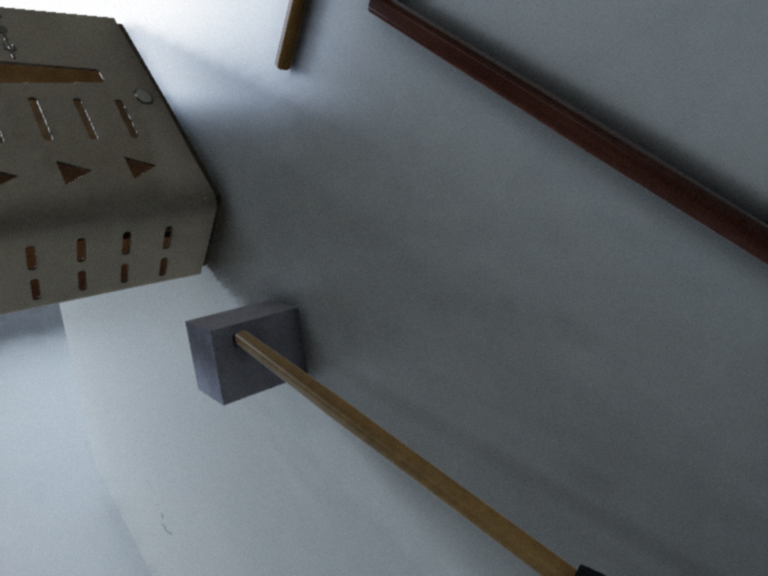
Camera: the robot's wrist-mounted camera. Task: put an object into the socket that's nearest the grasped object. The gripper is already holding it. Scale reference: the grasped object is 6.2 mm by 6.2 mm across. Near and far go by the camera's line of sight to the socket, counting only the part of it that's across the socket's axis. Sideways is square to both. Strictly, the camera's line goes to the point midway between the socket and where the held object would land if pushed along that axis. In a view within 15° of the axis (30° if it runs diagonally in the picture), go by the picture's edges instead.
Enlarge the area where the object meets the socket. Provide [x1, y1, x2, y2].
[190, 270, 290, 370]
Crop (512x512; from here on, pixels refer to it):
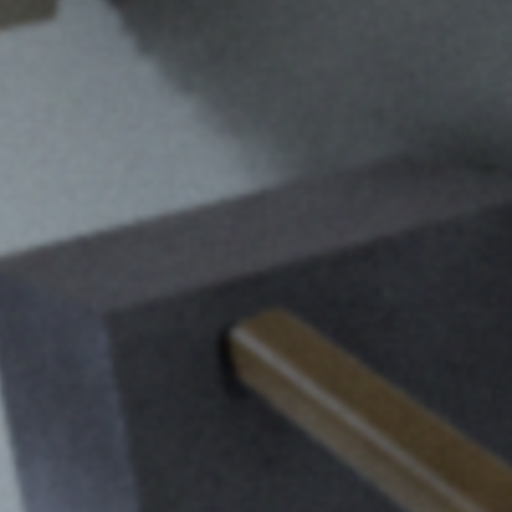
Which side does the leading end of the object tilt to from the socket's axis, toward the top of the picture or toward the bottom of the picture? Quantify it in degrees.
Up, 7°
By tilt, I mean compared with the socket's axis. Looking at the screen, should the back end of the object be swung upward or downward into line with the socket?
upward
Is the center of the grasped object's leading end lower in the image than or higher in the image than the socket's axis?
Higher
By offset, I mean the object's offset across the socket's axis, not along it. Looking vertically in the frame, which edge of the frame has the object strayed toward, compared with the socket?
The top edge
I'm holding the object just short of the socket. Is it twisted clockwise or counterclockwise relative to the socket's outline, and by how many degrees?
Counterclockwise, 8 degrees.
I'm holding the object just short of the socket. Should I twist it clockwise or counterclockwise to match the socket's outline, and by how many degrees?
Clockwise, 8 degrees.
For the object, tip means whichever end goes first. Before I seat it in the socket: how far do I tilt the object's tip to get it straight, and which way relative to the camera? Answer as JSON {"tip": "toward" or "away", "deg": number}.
{"tip": "toward", "deg": 2}
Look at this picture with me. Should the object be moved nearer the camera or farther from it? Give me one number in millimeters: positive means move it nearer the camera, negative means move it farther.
-6.3 mm
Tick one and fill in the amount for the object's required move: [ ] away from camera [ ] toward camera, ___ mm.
Away from camera, 6.3 mm
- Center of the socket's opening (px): (258,356)
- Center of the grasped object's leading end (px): (262,344)
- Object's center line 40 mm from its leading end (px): (435,472)
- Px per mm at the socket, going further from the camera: 9.5
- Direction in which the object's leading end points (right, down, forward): [-0.56, -0.18, 0.81]
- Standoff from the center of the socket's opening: 12.5 mm
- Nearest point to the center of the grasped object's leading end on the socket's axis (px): (314,378)
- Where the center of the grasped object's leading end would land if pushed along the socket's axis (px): (206,323)
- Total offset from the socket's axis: 6.4 mm
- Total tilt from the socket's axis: 7°
